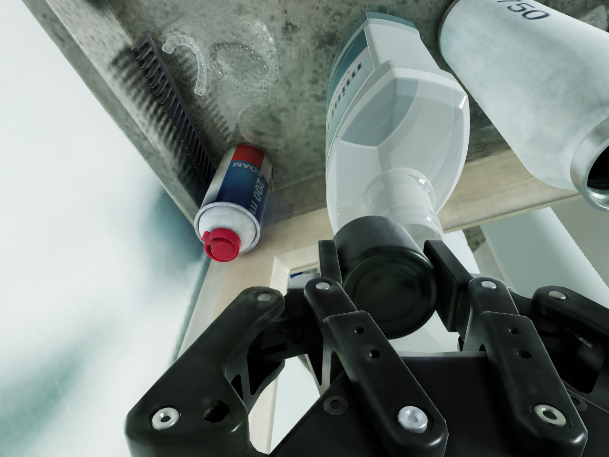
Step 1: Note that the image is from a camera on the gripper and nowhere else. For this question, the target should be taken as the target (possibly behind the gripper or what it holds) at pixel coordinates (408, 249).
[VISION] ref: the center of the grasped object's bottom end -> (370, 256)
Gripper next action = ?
Swing the grasped object's back end 8° left and 20° away from the camera, pivoting on its leading end. Move the grasped object 18.7 mm right and 7.1 mm away from the camera. Then push it straight on.
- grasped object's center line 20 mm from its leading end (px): (378, 273)
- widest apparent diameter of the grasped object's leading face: 87 px
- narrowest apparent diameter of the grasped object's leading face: 78 px
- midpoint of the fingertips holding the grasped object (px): (376, 258)
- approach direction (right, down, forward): [0.05, -0.64, 0.77]
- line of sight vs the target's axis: 44°
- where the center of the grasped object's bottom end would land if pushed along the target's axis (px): (369, 244)
